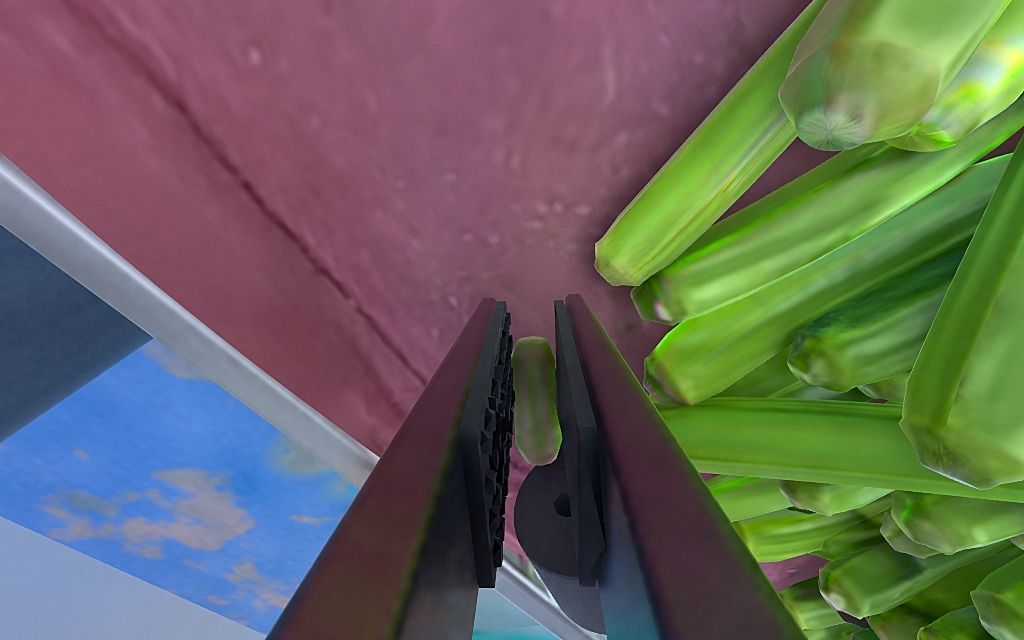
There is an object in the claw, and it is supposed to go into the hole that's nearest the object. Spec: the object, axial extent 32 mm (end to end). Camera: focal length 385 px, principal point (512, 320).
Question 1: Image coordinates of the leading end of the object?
(540, 457)

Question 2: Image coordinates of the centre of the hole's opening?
(579, 500)

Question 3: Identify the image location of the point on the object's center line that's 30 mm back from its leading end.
(527, 347)

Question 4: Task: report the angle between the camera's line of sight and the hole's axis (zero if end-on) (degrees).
35 degrees

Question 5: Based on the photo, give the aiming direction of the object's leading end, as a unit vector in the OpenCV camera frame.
[0.13, 0.94, 0.31]

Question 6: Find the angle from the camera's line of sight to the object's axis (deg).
52 degrees

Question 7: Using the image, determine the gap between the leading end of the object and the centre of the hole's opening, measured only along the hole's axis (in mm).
14 mm

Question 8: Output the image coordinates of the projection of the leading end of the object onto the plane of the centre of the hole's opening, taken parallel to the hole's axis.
(556, 490)

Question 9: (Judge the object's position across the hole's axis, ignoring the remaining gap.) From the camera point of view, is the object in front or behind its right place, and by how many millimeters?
Behind, 6 mm

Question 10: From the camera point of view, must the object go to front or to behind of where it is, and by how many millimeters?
To front, 6 mm

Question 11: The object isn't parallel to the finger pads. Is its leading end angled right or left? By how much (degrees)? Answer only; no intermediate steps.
right, 4 degrees

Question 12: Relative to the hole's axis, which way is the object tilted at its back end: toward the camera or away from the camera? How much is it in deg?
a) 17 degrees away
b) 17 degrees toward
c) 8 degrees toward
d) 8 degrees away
d

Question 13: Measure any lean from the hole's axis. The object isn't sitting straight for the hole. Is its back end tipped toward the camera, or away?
Away

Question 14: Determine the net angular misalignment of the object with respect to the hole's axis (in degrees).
18 degrees
